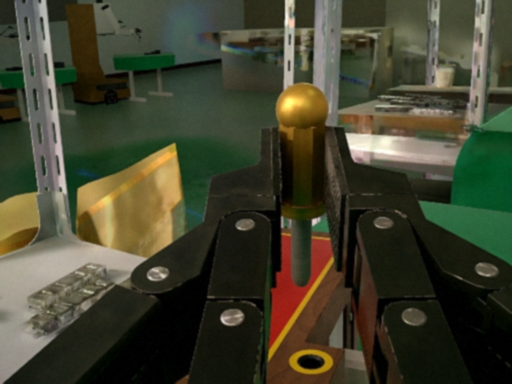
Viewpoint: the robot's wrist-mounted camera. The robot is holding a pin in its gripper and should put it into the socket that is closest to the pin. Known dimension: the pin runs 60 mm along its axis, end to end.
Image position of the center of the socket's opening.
(310, 361)
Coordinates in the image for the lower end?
(300, 283)
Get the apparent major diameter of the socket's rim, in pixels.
24 px
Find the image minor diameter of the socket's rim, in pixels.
14 px
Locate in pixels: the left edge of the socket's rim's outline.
(298, 361)
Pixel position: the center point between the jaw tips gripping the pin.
(301, 156)
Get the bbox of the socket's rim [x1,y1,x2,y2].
[298, 354, 323, 368]
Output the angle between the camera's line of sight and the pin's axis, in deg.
59°
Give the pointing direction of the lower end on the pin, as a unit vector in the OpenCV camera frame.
[0.02, 0.92, 0.38]
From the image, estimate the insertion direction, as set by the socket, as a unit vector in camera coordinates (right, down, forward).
[0.04, 0.96, 0.29]
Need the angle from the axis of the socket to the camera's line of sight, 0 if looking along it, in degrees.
57°
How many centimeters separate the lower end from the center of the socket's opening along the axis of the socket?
2.26 cm
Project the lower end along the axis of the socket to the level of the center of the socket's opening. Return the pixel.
(301, 350)
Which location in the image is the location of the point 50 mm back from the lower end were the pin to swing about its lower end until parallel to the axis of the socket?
(298, 116)
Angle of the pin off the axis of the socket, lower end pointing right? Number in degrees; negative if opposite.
-1
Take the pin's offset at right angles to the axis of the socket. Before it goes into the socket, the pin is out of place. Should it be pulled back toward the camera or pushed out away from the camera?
Pulled back
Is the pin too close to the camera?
No.
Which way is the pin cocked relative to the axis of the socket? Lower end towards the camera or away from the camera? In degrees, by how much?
Away, 5°
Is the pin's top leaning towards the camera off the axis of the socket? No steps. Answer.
Yes
